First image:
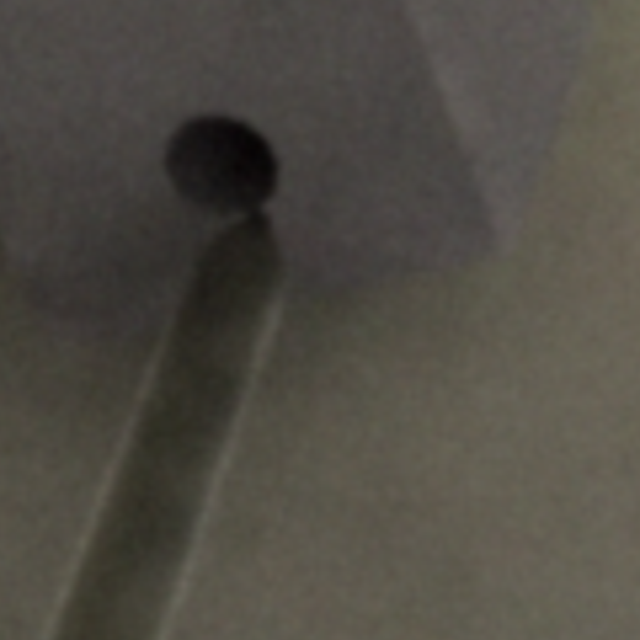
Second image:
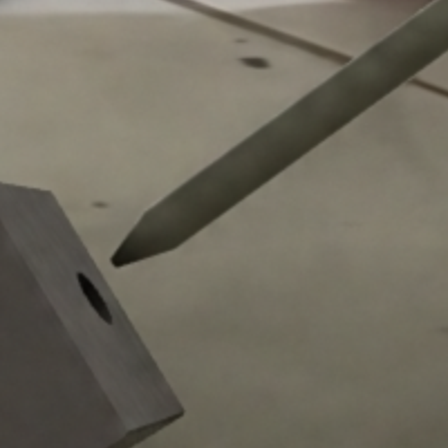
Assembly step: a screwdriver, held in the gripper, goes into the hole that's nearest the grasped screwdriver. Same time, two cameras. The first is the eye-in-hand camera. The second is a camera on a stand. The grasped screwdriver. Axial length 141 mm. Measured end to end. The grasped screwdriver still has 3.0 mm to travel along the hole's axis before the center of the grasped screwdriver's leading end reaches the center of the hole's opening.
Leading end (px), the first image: [259, 219]
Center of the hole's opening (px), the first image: [221, 166]
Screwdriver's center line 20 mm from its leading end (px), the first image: [186, 419]
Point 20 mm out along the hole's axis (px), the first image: [120, 372]
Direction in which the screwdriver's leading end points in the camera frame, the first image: [0.23, -0.58, 0.78]
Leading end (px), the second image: [113, 263]
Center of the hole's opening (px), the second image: [94, 298]
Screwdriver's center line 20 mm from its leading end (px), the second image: [271, 149]
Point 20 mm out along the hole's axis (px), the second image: [263, 195]
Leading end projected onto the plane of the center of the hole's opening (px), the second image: [88, 278]
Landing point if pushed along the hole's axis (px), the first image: [273, 190]
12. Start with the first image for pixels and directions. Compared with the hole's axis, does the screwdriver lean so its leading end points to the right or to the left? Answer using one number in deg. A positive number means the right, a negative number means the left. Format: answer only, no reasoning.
-2
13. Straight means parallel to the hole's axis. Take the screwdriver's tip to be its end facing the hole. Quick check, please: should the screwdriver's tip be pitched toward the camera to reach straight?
Yes
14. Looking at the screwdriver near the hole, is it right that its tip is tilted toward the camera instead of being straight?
No
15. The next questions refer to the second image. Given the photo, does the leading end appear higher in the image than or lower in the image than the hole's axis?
Higher
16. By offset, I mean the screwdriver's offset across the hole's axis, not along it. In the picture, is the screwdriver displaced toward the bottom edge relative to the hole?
No
